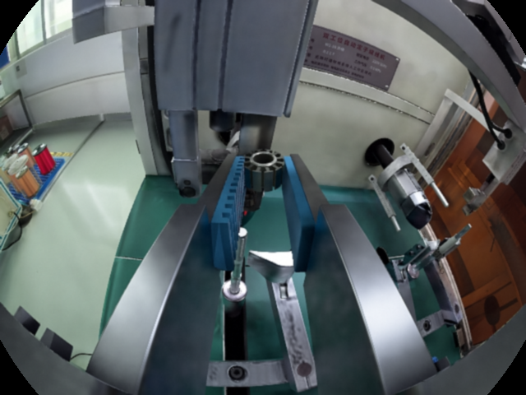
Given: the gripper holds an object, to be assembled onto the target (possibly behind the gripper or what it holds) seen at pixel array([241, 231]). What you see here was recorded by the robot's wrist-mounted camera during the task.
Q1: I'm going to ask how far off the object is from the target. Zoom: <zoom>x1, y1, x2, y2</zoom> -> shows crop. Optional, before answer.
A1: <zoom>180, 150, 320, 290</zoom>
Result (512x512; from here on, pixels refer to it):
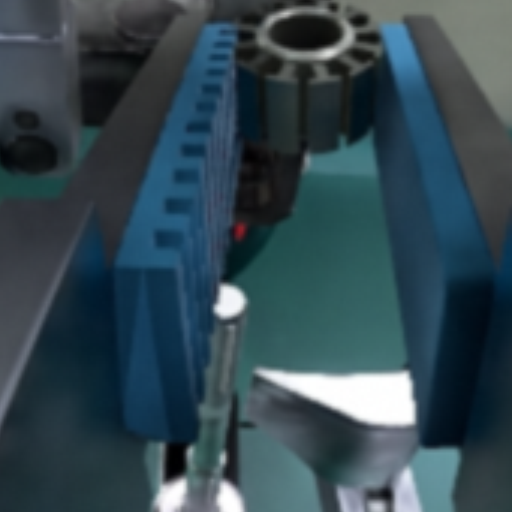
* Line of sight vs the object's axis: 52 degrees
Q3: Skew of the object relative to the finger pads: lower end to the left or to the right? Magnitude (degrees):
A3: 0 degrees
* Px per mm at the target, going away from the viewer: 5.3
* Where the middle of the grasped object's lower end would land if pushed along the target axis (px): (265, 299)
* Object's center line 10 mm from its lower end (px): (305, 40)
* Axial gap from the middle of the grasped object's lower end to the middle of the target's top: 40.8 mm
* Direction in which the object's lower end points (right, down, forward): [0.00, 0.73, 0.68]
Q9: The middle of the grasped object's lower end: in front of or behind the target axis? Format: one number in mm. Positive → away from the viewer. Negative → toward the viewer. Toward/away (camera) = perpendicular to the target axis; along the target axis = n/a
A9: +1.5
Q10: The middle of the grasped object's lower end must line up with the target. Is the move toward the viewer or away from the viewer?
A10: Toward
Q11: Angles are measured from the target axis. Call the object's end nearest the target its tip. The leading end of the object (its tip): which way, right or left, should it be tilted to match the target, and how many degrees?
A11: Left, 9°
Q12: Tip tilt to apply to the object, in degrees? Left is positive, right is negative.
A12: +9°
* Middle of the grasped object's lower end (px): (304, 111)
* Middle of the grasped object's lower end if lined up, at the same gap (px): (251, 111)
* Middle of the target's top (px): (225, 300)
